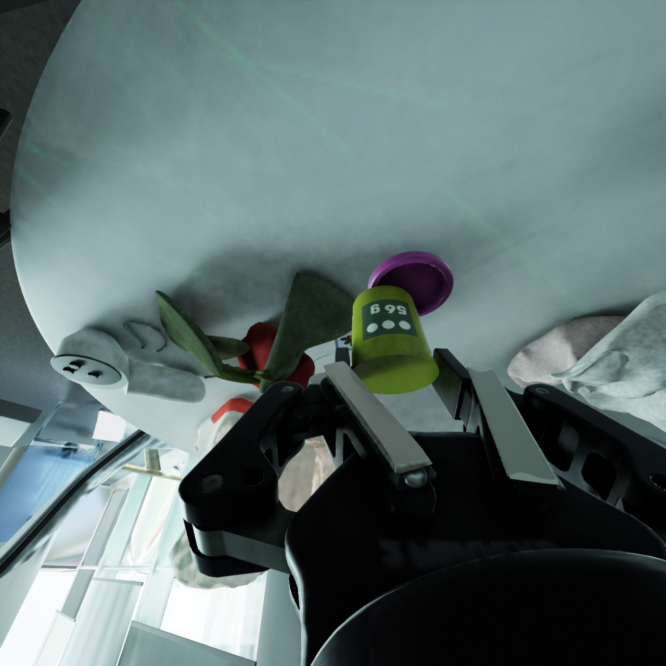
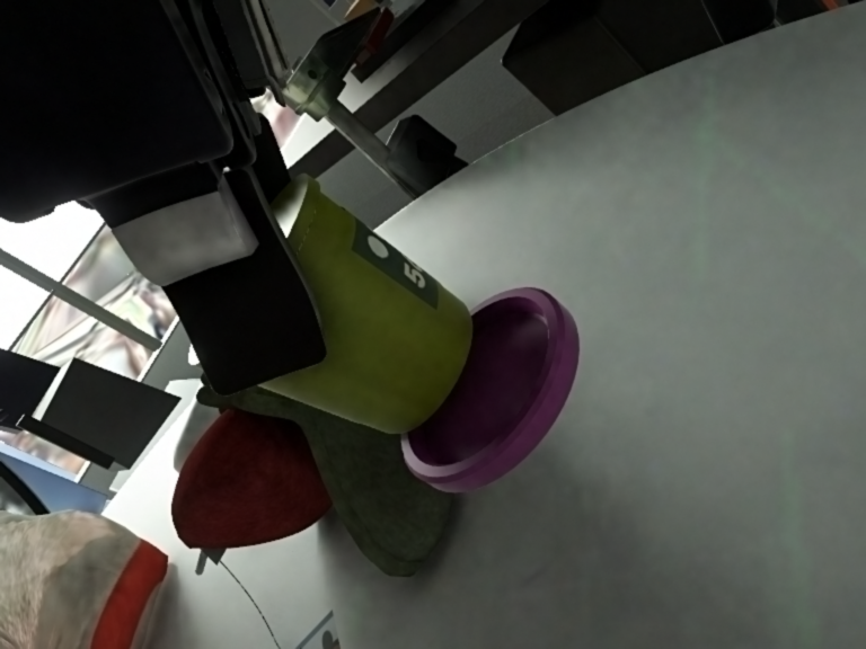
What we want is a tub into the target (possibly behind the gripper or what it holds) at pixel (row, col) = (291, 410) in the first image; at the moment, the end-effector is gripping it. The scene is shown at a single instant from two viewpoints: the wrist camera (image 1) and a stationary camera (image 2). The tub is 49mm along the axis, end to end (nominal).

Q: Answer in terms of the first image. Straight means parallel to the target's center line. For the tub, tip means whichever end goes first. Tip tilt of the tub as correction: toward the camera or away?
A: As correction, the tip should be tilted 4° away from the camera.
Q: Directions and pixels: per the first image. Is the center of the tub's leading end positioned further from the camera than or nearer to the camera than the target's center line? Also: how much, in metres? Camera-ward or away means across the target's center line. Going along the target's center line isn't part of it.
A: Further, 0.0053 m
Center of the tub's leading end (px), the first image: (382, 305)
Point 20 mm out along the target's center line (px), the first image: (415, 316)
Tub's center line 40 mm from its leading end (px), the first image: (388, 361)
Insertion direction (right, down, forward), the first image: [0.03, -0.78, 0.63]
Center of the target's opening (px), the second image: (473, 377)
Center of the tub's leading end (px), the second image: (424, 366)
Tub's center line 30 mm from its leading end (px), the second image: (322, 307)
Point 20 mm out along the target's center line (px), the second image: (406, 329)
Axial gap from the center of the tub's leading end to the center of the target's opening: 0.0024 m
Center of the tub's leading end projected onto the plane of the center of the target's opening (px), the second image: (431, 371)
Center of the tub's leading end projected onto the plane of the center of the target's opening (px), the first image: (382, 302)
